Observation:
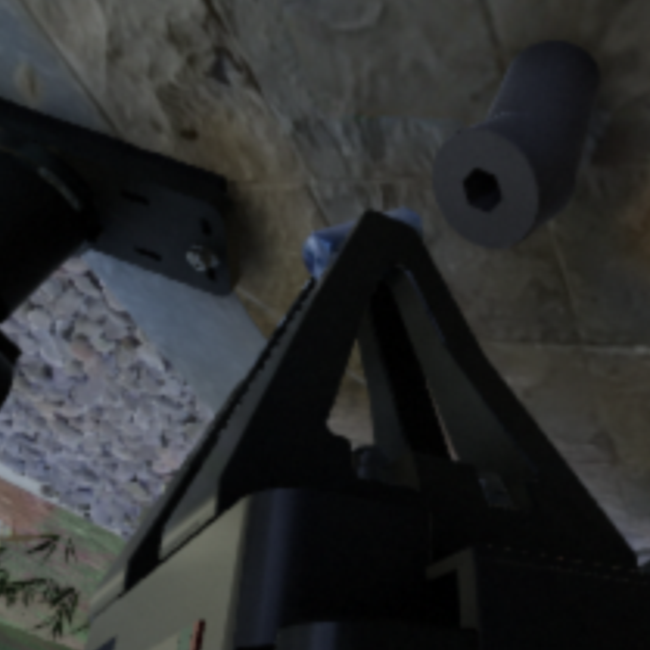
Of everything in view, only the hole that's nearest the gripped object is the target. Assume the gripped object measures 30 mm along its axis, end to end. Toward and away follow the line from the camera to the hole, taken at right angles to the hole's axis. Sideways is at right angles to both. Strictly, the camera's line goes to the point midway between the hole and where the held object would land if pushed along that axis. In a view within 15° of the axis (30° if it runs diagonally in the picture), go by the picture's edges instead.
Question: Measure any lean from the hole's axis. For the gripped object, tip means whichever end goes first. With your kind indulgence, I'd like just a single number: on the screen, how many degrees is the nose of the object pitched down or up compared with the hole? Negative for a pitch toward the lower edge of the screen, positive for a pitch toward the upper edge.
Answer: -7°
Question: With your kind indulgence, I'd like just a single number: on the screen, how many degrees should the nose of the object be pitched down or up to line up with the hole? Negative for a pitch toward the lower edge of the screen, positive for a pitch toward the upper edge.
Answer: +7°
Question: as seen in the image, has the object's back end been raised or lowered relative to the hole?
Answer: it's been raised.
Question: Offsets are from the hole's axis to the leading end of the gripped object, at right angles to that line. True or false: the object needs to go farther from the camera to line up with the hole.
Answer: False
